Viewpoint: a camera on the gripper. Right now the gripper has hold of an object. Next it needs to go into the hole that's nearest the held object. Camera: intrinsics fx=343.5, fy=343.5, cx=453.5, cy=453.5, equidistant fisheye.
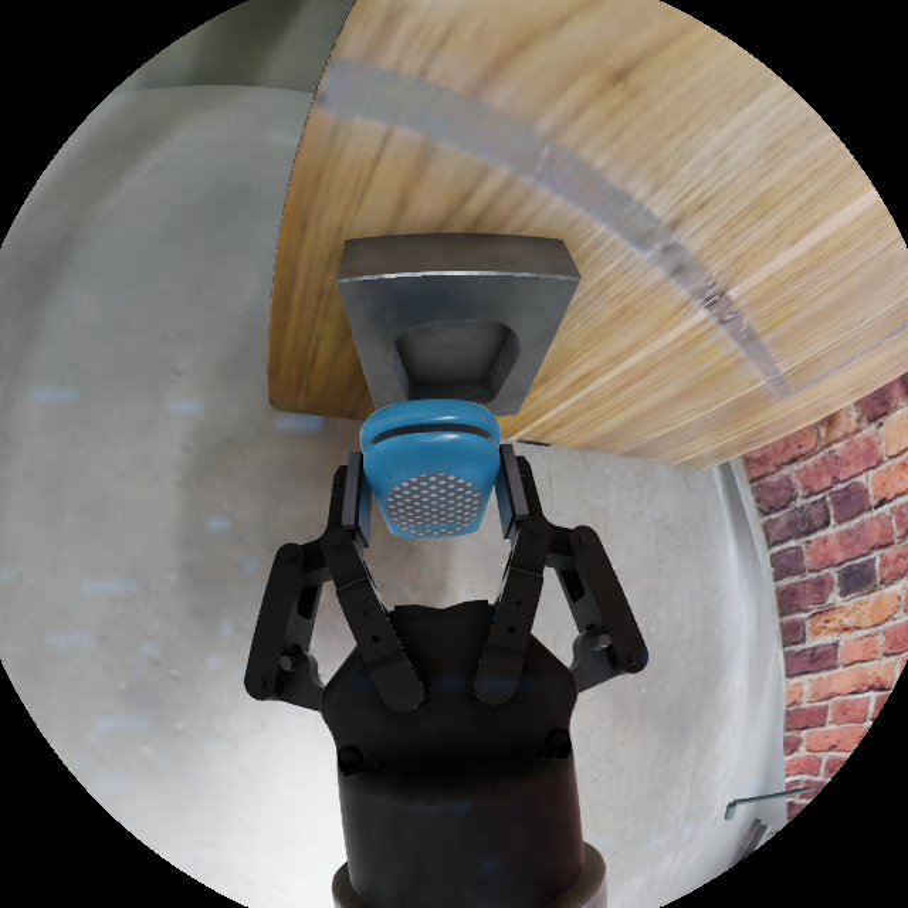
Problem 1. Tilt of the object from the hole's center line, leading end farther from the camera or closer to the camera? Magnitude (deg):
Farther, 10 degrees

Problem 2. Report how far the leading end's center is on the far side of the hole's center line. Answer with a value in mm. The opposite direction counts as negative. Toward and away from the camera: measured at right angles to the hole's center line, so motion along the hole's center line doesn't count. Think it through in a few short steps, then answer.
Leading end at (430, 449), hole at (454, 371)
Gap along the axis ≈ 39.0 mm
Pushed straight in, it lands at (426, 377)
Its miss has a component of 3.5 px farther from the camera
Scale that way ≈ 1.11 px/mm
Offset = 3.5 / 1.11 = 3.2 mm
Answer: +3.2

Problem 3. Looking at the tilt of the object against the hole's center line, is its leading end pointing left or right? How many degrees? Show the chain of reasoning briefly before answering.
Leading end at (430, 449)
20 mm back along its center line: (432, 490)
If it were straight, that would be at (433, 493)
The difference has a component of 0.1 px left
At about 2.34 px/mm, that's 0.1 / 2.34 = 0.0 mm
Its tail end leans asin(0.0 / 20) = 0° that way
Answer: 0 degrees
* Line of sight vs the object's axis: 59 degrees
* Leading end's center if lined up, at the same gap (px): (462, 444)
